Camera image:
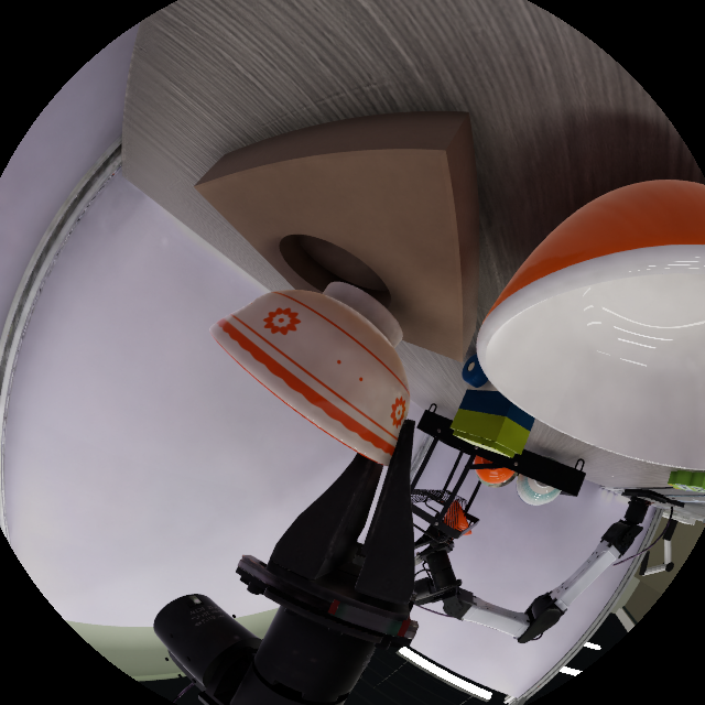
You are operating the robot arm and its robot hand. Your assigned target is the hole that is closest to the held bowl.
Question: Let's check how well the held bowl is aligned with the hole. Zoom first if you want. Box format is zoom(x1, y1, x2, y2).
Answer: zoom(200, 130, 490, 420)
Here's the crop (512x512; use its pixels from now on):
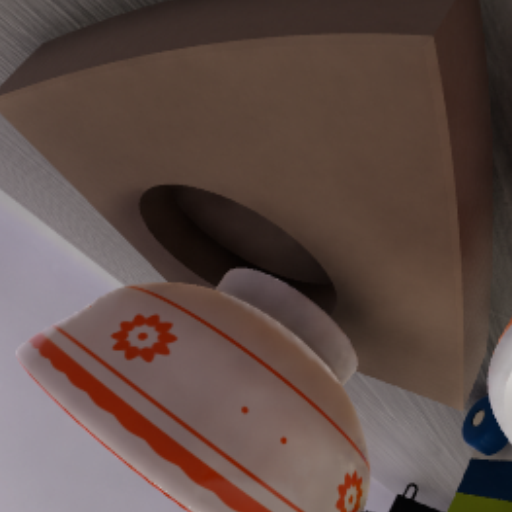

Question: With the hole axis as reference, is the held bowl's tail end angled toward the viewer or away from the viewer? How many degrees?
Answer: toward, 0.7 deg

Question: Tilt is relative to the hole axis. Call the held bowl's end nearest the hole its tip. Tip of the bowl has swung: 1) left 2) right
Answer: 2

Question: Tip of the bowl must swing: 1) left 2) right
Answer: 1

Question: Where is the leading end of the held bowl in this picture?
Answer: [290, 322]

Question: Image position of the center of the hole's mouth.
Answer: [234, 259]

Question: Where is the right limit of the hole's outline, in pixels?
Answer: [331, 314]

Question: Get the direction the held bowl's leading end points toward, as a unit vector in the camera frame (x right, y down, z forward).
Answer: [0.58, -0.79, 0.19]

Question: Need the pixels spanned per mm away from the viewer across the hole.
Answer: 1.2

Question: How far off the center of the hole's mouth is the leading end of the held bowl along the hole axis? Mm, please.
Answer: 9 mm

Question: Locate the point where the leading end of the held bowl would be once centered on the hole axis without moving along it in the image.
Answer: [219, 283]

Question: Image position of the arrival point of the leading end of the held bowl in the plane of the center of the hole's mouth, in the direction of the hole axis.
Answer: [303, 297]

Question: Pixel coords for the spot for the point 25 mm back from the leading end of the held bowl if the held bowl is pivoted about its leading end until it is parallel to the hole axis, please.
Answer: [253, 391]
